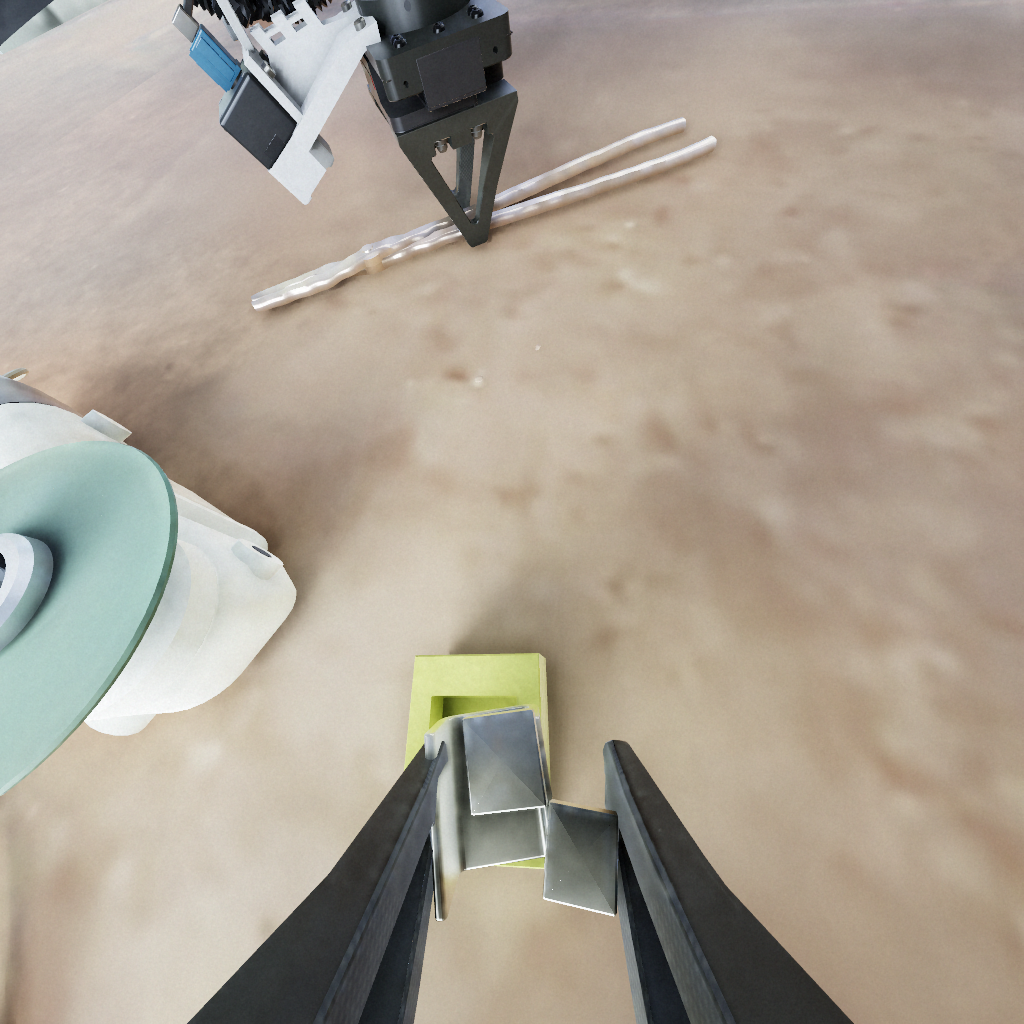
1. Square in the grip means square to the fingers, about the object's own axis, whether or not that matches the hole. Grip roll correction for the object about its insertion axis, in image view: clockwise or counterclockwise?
clockwise
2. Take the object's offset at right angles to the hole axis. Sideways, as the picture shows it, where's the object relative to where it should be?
Too far right
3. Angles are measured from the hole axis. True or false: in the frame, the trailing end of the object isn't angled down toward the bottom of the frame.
False
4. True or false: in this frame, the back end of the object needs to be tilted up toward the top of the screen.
True
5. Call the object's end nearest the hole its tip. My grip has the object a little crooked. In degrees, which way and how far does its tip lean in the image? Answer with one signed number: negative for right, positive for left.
7°
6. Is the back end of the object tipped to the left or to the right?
right
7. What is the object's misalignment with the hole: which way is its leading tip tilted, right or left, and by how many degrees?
Left, 7 degrees
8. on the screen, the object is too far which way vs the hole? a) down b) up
a
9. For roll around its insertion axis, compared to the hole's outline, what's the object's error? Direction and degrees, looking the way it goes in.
Counterclockwise 8°
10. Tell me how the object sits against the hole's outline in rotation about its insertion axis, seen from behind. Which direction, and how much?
Counterclockwise, 8 degrees
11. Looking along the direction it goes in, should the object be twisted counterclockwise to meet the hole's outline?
No.
